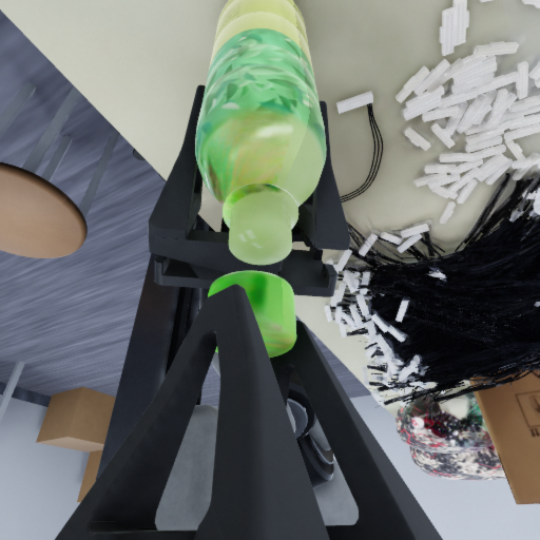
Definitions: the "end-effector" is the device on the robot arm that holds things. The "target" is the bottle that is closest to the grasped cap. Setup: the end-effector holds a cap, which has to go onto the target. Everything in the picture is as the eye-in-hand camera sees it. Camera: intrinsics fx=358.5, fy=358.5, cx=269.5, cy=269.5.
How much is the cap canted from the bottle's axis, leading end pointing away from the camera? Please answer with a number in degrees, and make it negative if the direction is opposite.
-1.6
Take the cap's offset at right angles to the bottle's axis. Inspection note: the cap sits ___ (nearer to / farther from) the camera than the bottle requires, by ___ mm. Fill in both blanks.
Farther from, 3 mm
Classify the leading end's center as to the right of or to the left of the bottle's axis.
left
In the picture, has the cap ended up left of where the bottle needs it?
Yes
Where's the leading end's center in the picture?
(251, 294)
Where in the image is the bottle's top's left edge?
(228, 245)
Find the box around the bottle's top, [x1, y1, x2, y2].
[228, 223, 292, 265]
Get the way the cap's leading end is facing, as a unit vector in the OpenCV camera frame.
[-0.01, -0.82, 0.57]
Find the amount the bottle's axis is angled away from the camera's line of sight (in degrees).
49.8
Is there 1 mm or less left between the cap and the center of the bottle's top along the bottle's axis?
no
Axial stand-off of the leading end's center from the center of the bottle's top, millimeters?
20 mm
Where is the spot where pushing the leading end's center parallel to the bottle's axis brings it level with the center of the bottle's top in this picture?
(252, 250)
